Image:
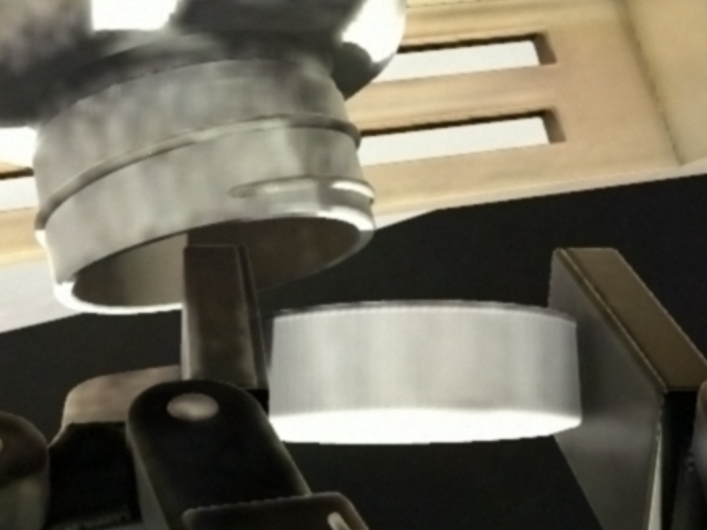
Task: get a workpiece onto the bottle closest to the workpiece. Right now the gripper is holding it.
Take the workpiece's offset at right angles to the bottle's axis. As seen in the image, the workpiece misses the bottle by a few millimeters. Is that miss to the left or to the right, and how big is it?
To the right, 18.1 mm

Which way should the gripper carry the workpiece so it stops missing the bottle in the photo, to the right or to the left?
It should carry it to the left.

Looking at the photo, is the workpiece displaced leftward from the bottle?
No

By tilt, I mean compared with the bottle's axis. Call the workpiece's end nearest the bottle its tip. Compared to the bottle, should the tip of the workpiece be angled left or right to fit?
Left.

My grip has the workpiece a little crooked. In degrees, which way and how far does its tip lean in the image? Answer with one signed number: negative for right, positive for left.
-12°

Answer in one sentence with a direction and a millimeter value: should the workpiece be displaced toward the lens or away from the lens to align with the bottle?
It should be displaced 16.4 mm toward the lens.

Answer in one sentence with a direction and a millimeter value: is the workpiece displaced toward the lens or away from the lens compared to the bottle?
It is displaced 16.4 mm away from the lens.

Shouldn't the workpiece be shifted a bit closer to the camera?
Yes

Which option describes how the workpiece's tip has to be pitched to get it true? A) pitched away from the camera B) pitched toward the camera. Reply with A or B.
A

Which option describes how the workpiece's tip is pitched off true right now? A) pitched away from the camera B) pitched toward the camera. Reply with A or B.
B
